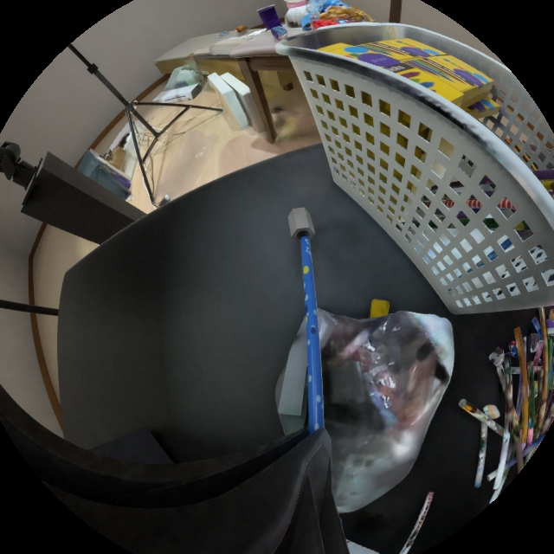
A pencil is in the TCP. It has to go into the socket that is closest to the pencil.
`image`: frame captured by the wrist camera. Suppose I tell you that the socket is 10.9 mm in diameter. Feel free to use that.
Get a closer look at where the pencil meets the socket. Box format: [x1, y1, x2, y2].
[260, 210, 360, 310]
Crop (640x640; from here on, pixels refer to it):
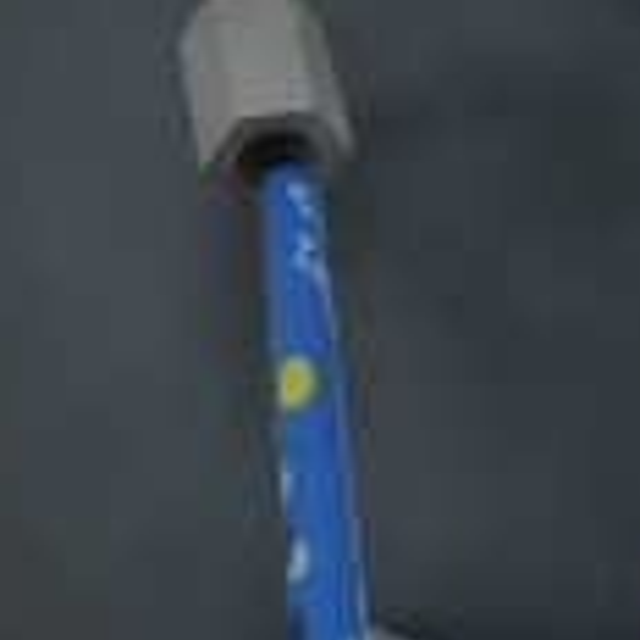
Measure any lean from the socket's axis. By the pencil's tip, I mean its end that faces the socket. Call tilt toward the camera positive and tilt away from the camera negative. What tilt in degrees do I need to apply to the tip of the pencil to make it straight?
+9°
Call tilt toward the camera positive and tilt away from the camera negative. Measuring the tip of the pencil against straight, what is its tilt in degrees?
-9°
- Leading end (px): (288, 188)
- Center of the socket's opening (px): (277, 161)
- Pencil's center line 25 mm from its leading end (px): (302, 330)
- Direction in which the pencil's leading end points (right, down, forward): [0.03, -0.75, 0.66]
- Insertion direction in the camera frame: [-0.07, -0.83, 0.55]
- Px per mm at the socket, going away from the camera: 5.6
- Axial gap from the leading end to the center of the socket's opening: 2.7 mm
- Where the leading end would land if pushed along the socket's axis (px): (285, 173)
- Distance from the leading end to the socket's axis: 2.5 mm
